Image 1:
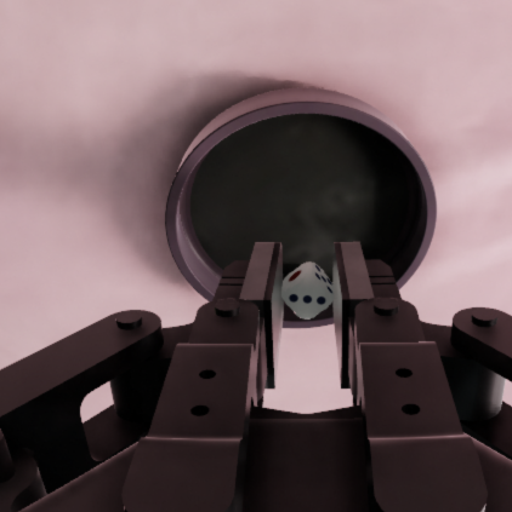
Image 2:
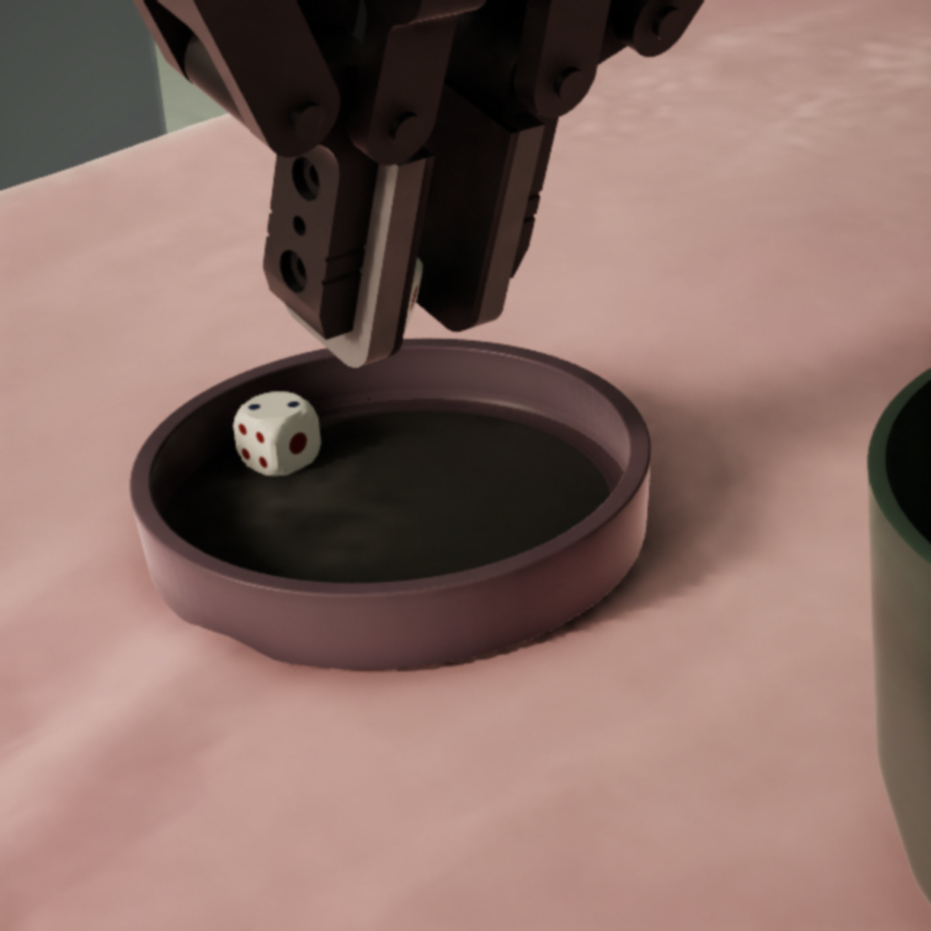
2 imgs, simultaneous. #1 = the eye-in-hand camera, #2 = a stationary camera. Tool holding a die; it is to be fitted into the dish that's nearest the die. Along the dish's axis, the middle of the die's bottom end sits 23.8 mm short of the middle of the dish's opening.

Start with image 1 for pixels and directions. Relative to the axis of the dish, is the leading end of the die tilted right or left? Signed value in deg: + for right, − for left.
3.9
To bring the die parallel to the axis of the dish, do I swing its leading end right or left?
left
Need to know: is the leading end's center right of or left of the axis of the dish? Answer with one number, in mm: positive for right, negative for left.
-0.3
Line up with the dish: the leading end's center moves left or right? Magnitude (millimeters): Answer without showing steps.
0.3 mm right
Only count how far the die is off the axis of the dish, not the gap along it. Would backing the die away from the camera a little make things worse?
Yes
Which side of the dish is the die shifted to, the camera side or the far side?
The far side, 0.8 mm.
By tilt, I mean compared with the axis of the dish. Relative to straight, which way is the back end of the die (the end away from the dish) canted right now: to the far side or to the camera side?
Camera side
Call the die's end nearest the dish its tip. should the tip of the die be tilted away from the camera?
no
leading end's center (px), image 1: (308, 281)
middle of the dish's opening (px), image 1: (302, 229)
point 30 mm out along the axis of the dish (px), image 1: (310, 294)
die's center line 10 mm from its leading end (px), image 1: (307, 298)
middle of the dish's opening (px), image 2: (389, 454)
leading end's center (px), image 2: (375, 318)
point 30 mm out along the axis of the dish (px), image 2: (373, 283)
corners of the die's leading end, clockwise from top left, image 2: (350, 291), (415, 309), (400, 345), (333, 327)
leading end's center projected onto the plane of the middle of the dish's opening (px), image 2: (387, 451)
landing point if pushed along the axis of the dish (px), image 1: (302, 232)
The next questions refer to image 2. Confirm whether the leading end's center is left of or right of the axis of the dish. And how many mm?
0.3 mm left
